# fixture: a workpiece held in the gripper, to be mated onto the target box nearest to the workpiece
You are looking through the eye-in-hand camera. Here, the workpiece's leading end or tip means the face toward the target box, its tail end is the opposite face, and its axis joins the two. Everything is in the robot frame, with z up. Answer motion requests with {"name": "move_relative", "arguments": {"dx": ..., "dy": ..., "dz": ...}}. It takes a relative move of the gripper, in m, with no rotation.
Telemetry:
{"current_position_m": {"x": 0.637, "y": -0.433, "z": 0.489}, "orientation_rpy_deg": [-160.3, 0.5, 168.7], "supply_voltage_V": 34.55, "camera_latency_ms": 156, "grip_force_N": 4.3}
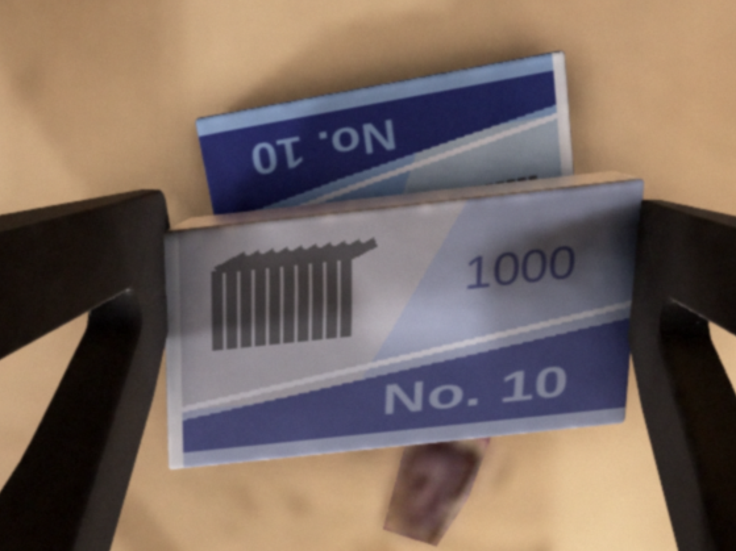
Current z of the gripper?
0.489
